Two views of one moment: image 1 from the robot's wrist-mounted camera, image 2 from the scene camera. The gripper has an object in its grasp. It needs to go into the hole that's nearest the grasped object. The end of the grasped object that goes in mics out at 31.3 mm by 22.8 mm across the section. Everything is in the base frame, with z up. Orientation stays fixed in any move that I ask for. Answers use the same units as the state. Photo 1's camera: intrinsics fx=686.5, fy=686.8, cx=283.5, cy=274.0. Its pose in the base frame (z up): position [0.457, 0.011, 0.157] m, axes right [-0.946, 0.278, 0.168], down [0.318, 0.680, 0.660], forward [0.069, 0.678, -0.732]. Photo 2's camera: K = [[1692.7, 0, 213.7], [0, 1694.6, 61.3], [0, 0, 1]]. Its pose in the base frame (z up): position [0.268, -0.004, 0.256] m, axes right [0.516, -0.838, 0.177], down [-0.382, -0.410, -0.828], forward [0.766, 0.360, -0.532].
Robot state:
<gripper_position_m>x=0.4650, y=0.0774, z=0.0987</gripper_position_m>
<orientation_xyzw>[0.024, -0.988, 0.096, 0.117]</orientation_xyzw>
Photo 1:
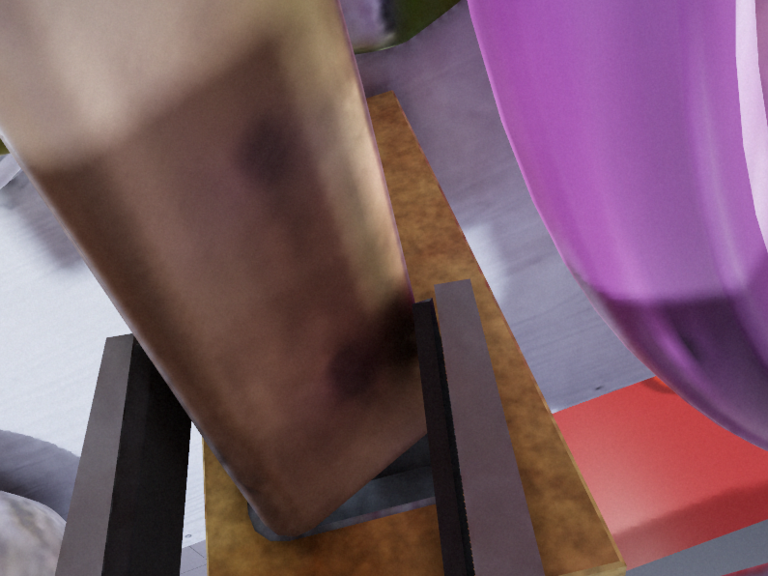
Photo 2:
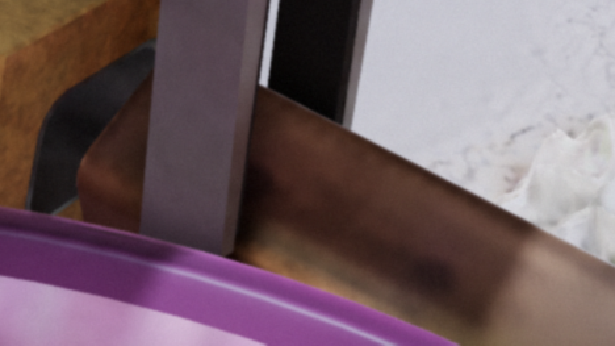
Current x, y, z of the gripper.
x=0.4650, y=0.0774, z=0.0987
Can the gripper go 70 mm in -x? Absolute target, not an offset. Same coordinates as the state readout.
x=0.3950, y=0.0774, z=0.0987
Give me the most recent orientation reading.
[0.024, -0.988, 0.096, 0.117]
